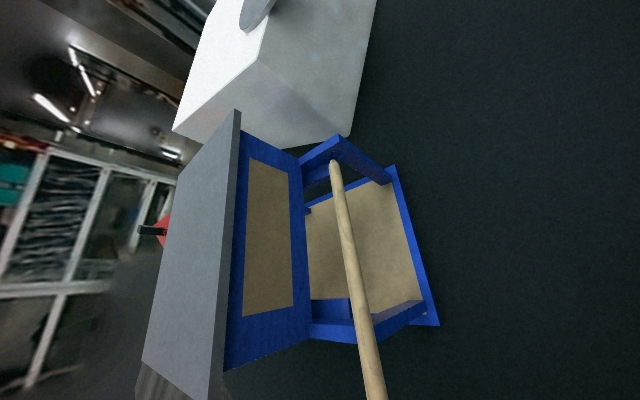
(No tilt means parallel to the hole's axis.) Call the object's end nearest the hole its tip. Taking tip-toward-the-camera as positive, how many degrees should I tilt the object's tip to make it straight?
12 degrees

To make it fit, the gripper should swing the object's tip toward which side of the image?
Right

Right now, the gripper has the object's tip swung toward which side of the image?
Left

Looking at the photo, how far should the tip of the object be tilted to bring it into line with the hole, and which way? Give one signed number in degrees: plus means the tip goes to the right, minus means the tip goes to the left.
2°

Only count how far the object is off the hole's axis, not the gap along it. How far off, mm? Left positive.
3.8 mm

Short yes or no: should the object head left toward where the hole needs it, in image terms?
No

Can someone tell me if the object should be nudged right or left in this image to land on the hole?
It should be nudged right.

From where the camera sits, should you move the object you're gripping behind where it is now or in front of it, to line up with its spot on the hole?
In front
